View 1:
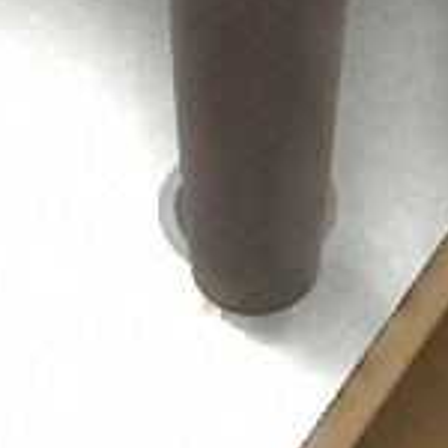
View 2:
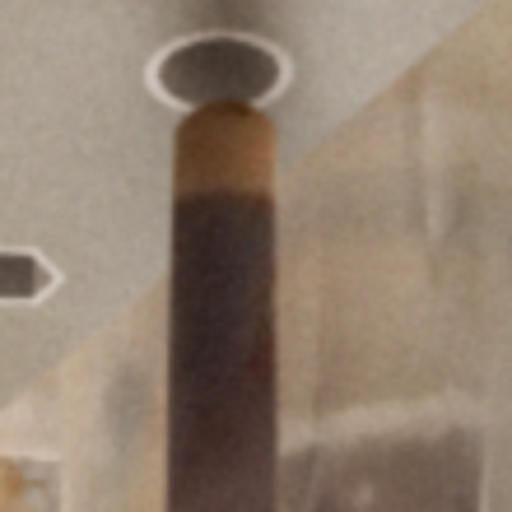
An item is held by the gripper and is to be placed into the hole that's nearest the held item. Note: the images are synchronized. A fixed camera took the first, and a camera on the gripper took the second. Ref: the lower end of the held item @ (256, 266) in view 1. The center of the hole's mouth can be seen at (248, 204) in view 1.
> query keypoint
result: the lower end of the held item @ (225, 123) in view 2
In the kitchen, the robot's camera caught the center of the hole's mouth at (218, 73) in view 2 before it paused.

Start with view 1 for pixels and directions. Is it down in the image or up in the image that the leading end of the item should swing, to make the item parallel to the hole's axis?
Up
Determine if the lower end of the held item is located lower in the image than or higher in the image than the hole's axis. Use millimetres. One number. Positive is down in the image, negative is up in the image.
4
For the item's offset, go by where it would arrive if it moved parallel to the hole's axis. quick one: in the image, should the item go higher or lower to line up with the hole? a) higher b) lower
a
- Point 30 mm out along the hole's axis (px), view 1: (244, 60)
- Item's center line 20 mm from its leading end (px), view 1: (256, 165)
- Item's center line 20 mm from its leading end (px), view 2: (222, 343)
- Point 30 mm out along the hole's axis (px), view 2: (212, 431)
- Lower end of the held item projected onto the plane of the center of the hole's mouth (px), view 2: (225, 110)
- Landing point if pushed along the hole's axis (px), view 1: (256, 270)
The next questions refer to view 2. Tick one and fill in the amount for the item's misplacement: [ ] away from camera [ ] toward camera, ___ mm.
Away from camera, 4 mm
